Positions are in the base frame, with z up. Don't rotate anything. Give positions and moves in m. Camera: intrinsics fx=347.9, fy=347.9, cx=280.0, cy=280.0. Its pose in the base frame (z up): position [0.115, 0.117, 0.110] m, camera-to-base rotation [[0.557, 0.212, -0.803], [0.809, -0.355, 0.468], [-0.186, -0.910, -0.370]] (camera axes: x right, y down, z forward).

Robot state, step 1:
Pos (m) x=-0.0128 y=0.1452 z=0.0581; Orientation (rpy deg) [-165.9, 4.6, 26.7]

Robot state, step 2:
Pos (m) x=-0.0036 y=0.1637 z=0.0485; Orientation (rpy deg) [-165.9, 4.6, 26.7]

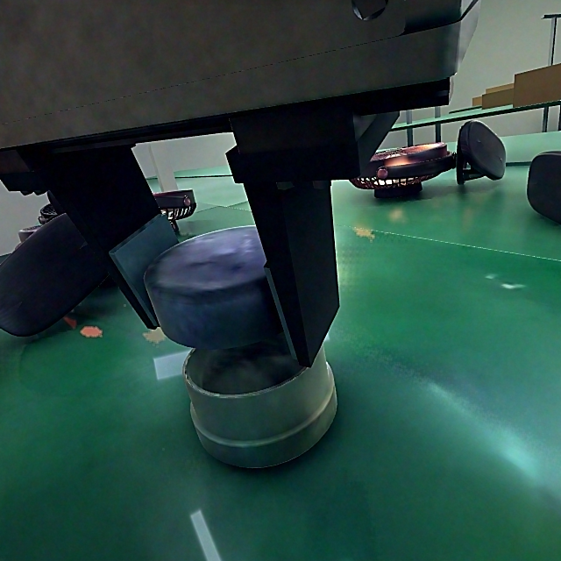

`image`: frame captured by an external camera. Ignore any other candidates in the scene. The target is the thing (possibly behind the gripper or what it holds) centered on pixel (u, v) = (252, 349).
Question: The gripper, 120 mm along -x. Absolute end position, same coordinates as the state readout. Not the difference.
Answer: x=-0.1236 y=0.1637 z=0.0485
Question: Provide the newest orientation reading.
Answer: [-165.9, 4.6, 26.7]
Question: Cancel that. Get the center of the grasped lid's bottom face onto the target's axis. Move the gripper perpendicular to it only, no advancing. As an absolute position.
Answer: x=0.0003 y=0.1625 z=0.0485
